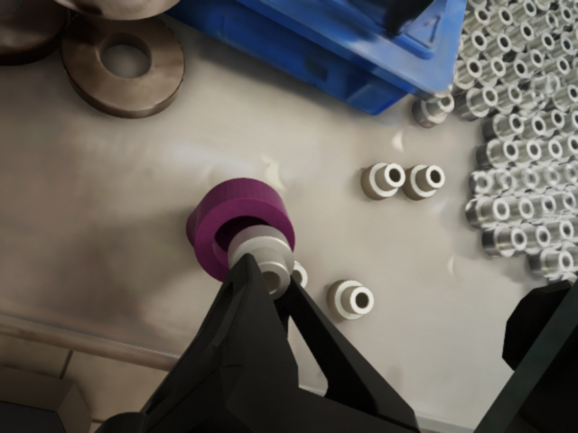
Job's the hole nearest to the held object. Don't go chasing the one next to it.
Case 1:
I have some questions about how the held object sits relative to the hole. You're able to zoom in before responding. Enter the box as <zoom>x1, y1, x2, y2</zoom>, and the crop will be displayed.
<zoom>170, 170, 340, 340</zoom>
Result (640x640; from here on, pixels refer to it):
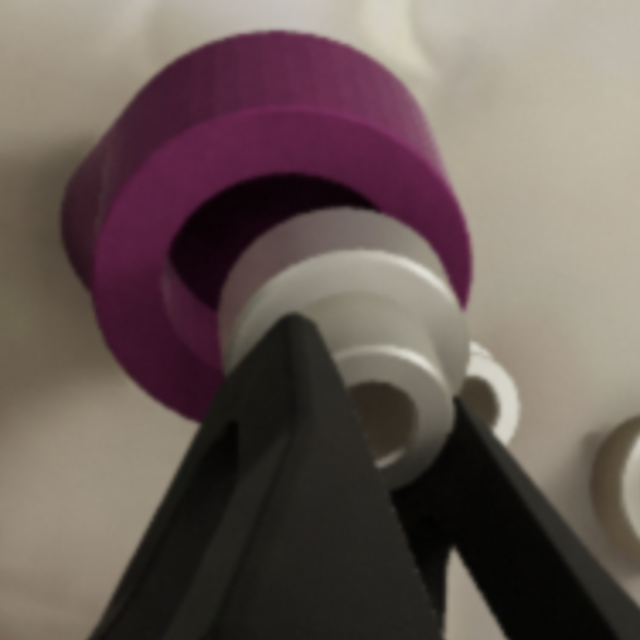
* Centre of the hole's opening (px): x=285, y=282
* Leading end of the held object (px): x=336, y=313
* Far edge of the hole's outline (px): x=300, y=383
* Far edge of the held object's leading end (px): x=349, y=411
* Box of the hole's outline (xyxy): [161, 172, 405, 384]
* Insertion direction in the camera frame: [-0.16, -0.42, 0.89]
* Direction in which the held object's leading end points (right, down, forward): [-0.20, -0.39, 0.90]
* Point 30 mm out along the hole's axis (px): x=300, y=410
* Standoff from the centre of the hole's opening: 11 mm
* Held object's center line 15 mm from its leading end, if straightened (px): x=347, y=378
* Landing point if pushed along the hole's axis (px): x=329, y=272
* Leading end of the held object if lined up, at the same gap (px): x=290, y=324
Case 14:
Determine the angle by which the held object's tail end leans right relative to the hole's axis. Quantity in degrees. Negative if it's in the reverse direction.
3
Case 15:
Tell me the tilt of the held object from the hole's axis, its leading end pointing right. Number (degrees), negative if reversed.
-3
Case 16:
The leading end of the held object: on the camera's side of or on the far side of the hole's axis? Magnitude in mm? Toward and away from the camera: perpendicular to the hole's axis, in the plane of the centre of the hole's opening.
1 mm to the camera's side
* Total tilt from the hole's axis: 3°
